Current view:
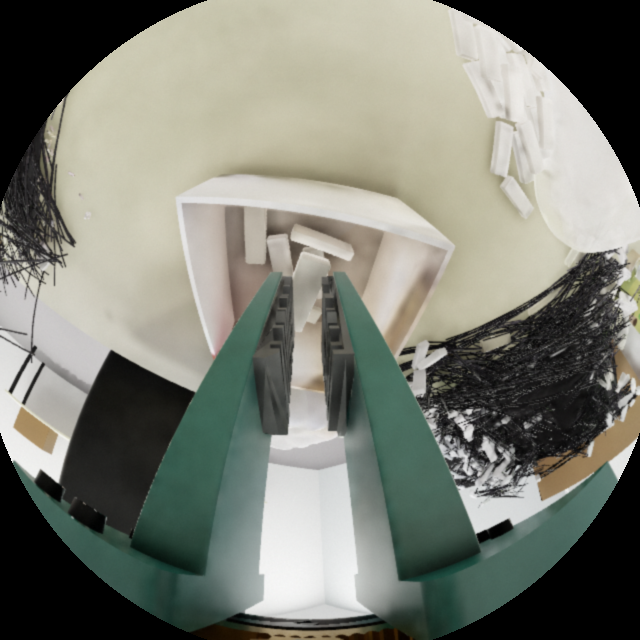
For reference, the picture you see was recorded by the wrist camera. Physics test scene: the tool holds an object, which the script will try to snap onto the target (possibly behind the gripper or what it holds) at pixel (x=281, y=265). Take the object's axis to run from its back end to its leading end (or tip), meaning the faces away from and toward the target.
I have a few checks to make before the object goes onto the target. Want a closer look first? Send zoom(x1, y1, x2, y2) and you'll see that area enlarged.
zoom(210, 100, 420, 310)
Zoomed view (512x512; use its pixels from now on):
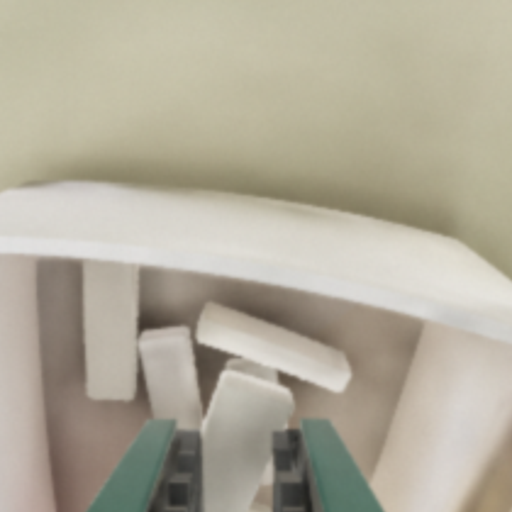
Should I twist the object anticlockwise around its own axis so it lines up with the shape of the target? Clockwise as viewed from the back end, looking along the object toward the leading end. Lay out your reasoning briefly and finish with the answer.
Across its leading end, its midline runs from (190, 457) to (254, 475)
Matched to the target, that would run from (189, 469) to (256, 463)
So it's rolled about 25° clockwise
Answer: yes
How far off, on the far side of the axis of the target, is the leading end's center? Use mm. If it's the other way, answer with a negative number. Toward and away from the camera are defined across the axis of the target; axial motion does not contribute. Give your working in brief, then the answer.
Leading end at (222, 466), target at (174, 404)
Gap along the axis ≈ 36.7 mm
Pushed straight on, it lands at (226, 363)
Its miss has a component of 46.4 px nearer to the camera
Scale that way ≈ 4.13 px/mm
Offset = 46.4 / 4.13 = 11.2 mm
Answer: -11.2
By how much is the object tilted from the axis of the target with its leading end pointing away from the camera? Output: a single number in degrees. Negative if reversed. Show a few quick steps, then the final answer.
If it were straight, the object would be seen about 36° from end-on
It's seen about 34° from end-on
Its back end leans 36 - 34 = 2° nearer to the camera, so its leading end points further from the camera
Answer: 2
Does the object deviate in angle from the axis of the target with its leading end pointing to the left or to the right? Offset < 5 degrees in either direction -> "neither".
neither
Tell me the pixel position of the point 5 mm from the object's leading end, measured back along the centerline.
(222, 484)
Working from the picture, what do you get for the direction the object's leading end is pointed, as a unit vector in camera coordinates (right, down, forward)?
[-0.04, -0.65, 0.76]
